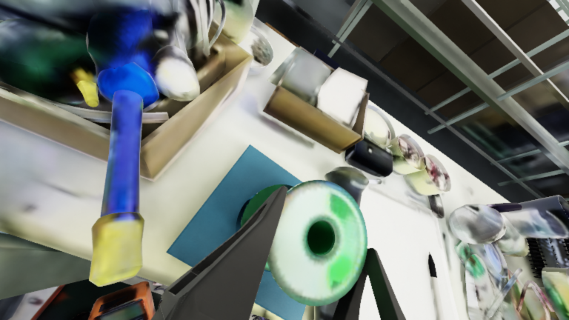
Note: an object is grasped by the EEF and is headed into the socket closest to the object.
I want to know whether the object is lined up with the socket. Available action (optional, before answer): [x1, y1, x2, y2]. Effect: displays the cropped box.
[180, 160, 330, 310]
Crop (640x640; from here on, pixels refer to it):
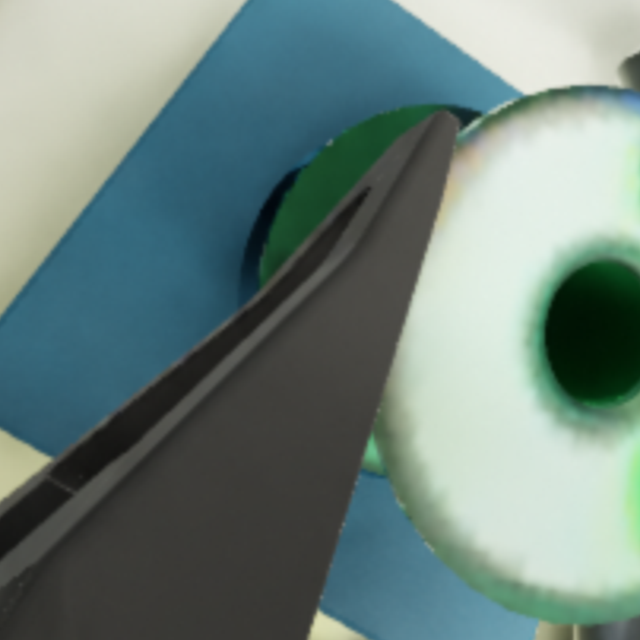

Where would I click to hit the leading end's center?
[433, 280]

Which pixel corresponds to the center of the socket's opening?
[404, 288]

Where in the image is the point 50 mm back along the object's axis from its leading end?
[538, 312]

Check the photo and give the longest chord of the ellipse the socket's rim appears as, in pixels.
352 px

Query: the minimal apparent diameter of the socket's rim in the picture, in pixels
306 px

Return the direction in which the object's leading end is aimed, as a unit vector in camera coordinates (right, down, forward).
[-0.38, 0.20, 0.90]

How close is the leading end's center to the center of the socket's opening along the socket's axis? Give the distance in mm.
16 mm

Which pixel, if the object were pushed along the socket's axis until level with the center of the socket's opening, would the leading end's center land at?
[406, 287]

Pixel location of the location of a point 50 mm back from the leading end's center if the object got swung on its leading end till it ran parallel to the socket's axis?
[550, 250]

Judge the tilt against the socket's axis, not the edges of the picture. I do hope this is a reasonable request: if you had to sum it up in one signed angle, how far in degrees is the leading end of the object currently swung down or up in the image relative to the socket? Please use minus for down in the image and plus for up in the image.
+11°

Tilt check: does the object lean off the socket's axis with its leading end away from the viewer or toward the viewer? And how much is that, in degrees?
away, 6°

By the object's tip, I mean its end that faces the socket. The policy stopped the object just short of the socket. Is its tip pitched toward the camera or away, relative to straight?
Its tip is pitched away from the camera.
